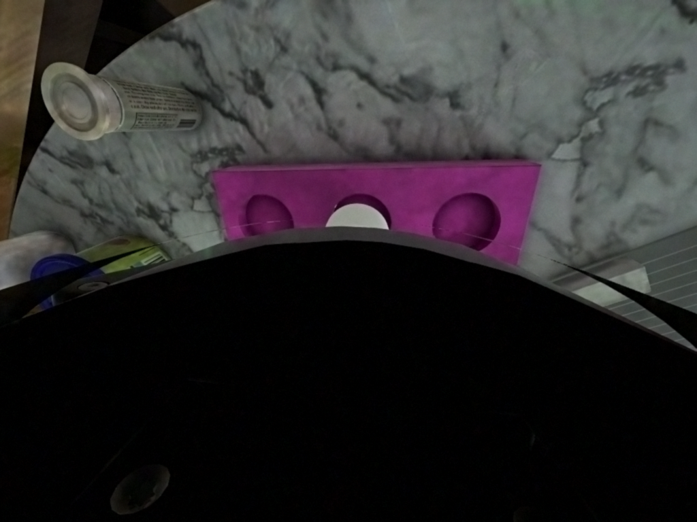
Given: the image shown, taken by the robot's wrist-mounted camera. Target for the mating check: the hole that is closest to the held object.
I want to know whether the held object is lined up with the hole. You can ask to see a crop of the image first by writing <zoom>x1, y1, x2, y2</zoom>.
<zoom>300, 170, 410, 280</zoom>
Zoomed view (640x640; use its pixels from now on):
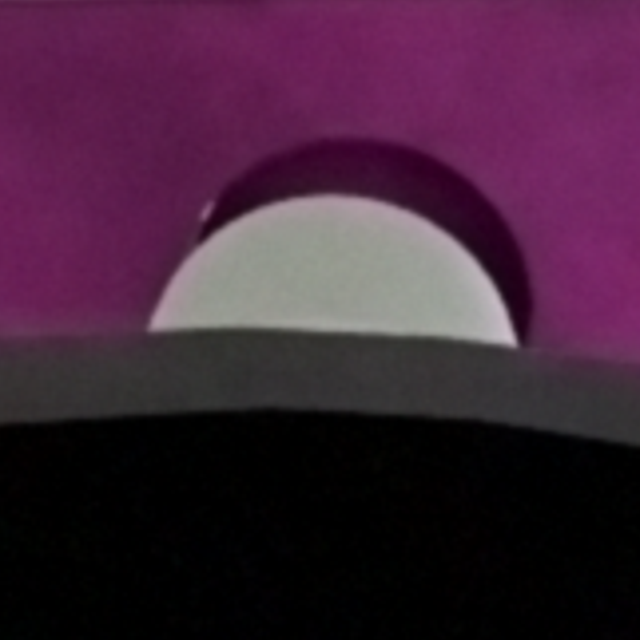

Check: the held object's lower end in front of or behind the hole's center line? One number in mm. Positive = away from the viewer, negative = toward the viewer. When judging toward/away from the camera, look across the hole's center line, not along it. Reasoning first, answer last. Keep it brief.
Leading end at (330, 376), hole at (351, 316)
Gap along the axis ≈ 17.2 mm
Pushed straight in, it lands at (347, 329)
Its miss has a component of 14.1 px away from the viewer
Scale that way ≈ 7.44 px/mm
Offset = 14.1 / 7.44 = 1.9 mm
Answer: +1.9

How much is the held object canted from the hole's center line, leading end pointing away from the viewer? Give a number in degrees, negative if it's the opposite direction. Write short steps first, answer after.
If it were straight, the held object would be seen about 22° from end-on
It's seen about 21° from end-on
Its back end leans 22 - 21 = 1° toward the viewer, so its leading end points away from the viewer
Answer: +1
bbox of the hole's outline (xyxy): [176, 136, 531, 479]
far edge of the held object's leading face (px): (275, 535)
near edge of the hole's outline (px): (411, 147)
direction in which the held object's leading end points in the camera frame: [0.05, -0.44, 0.90]
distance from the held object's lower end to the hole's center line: 1.9 mm
